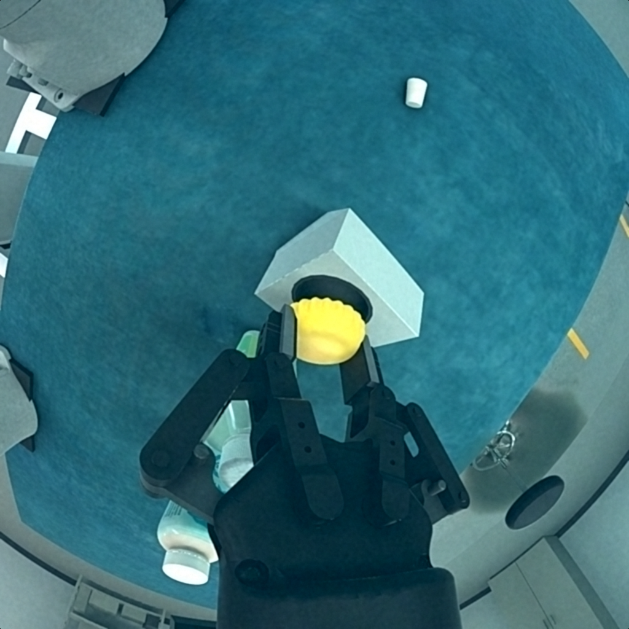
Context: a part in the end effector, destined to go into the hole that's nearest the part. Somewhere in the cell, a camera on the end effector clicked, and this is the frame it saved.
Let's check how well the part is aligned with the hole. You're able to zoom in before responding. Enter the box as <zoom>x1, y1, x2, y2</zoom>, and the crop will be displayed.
<zoom>240, 210, 440, 410</zoom>
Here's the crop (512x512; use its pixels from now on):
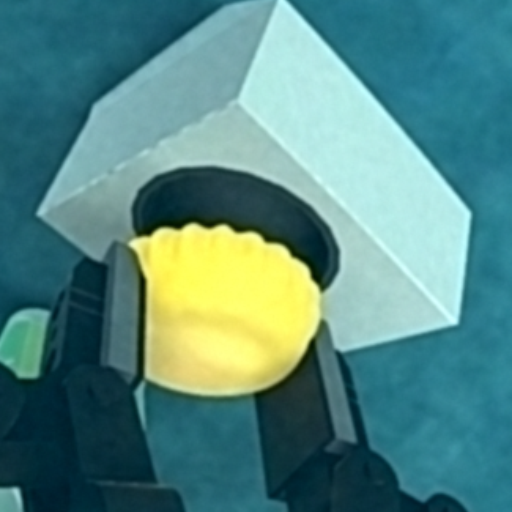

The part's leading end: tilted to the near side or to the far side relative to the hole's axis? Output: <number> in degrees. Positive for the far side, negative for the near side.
2.3

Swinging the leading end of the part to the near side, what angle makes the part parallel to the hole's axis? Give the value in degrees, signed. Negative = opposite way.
2.3

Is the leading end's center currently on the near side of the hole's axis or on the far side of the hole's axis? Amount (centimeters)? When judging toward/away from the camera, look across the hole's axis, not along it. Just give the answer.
1.12 cm to the near side

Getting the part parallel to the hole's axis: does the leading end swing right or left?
right

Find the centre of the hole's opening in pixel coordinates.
(233, 243)

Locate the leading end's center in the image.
(212, 284)

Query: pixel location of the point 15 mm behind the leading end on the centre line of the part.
(205, 344)

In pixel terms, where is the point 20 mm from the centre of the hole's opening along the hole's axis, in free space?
(210, 309)

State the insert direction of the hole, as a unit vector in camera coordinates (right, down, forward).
[0.30, -0.78, 0.55]

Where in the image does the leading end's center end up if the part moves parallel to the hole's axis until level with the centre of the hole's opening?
(237, 214)
